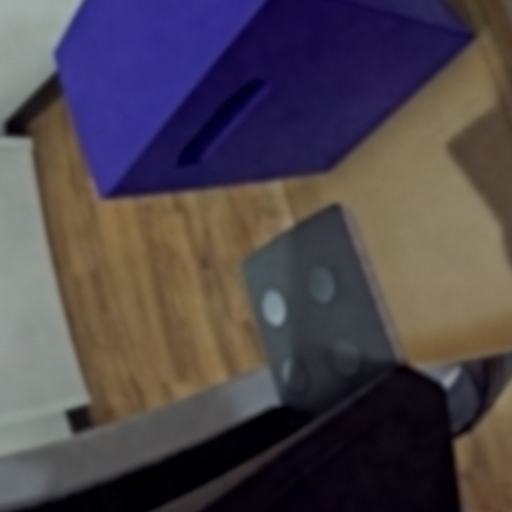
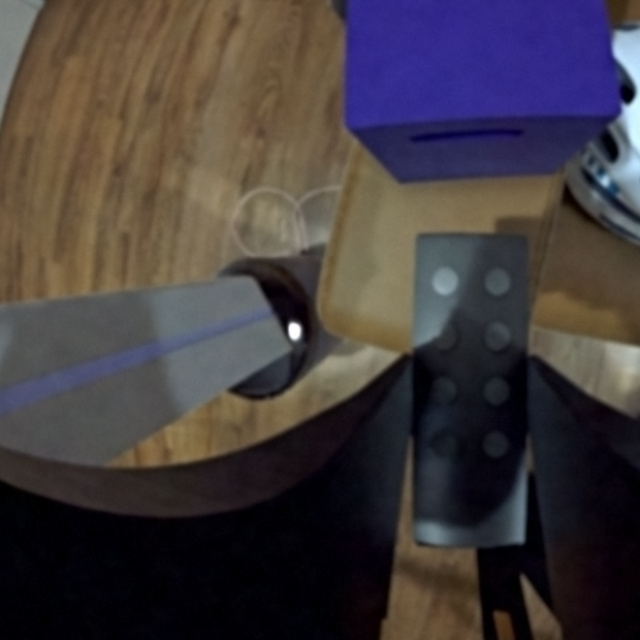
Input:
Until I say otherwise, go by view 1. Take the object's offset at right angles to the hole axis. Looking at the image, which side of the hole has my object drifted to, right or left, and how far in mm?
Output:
Right, 2.7 mm
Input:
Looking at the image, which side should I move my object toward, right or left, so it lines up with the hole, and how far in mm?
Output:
Left, 2.7 mm
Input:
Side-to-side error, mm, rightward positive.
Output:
2.7 mm
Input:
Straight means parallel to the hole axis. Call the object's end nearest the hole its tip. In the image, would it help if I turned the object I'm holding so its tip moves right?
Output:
No
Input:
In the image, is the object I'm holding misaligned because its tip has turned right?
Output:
Yes
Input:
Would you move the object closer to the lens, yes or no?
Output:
Yes
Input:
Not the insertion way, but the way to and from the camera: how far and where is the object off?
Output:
3.2 mm too far from the camera
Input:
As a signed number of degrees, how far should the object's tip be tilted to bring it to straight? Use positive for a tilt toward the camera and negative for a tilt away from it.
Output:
+6°
